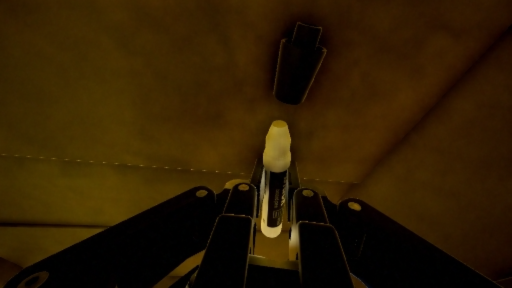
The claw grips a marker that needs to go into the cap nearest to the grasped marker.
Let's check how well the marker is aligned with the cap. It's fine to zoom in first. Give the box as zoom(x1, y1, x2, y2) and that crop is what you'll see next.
zoom(230, 50, 350, 170)
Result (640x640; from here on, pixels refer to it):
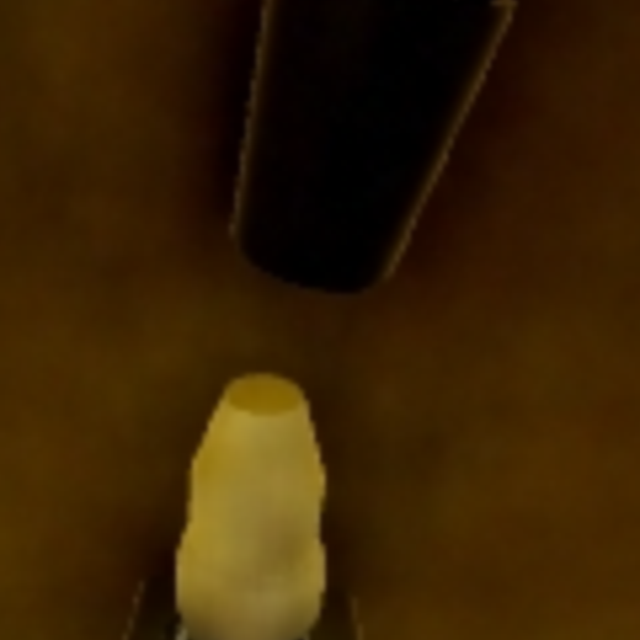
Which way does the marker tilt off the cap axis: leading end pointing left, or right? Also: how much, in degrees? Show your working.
Leading end at [263, 394]
30 mm back along its center line: [246, 609]
If it were straight, that would be at [203, 597]
The difference has a component of 44.6 px right
At about 8.3 px/mm, that's 44.6 / 8.3 = 5.4 mm
Its back end leans asin(5.4 / 30) = 10° that way, so its leading end points left
Answer: left, 10°
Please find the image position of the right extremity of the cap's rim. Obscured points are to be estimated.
[388, 270]
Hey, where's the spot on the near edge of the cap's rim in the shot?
[301, 282]
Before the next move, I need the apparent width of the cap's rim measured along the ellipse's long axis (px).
158 px
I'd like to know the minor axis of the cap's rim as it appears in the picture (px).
64 px
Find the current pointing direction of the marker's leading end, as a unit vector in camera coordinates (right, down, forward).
[-0.01, -0.80, -0.60]
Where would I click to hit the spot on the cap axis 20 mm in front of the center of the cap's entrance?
[259, 422]
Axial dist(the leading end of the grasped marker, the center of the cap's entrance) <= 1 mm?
no
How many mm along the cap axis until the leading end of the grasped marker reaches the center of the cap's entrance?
15.0 mm
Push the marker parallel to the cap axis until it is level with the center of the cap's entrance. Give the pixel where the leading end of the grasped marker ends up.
[304, 258]
